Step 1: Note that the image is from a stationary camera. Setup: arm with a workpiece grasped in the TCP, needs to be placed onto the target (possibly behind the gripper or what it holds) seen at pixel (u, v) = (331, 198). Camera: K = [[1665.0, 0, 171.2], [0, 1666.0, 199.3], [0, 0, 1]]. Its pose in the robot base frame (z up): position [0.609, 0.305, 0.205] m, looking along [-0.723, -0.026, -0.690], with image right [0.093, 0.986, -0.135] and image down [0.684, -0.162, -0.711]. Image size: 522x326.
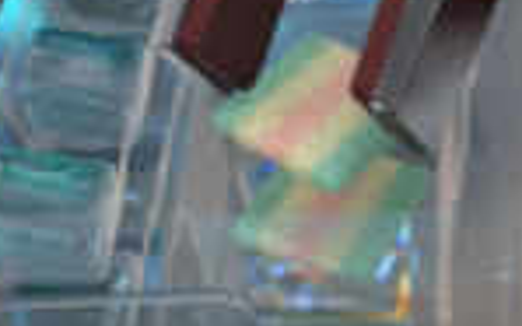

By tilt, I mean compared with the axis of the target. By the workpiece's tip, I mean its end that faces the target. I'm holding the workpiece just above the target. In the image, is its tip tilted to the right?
No

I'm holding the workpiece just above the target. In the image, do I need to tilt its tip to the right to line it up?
Yes

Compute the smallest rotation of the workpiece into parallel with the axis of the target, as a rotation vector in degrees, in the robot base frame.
[3, -2, 0]

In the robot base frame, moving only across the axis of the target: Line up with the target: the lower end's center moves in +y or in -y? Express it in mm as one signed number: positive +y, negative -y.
0.0

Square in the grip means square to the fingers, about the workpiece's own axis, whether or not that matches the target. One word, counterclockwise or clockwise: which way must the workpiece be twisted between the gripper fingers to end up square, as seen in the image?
counterclockwise

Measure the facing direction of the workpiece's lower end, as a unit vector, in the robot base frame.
[-0.04, -0.06, -1.00]

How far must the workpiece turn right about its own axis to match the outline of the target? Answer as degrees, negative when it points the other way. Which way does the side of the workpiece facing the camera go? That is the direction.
13.4

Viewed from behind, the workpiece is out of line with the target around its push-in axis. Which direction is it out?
Clockwise

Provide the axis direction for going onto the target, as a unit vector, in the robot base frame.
[0.00, 0.00, -1.00]
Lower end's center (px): (324, 118)
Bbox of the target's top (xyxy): [227, 130, 434, 273]
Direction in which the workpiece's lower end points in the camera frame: [0.08, 0.69, 0.72]
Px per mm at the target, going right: 7.4
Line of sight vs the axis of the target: 45.6°
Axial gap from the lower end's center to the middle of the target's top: 14.5 mm
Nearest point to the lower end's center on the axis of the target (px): (324, 119)
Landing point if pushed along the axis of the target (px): (331, 197)
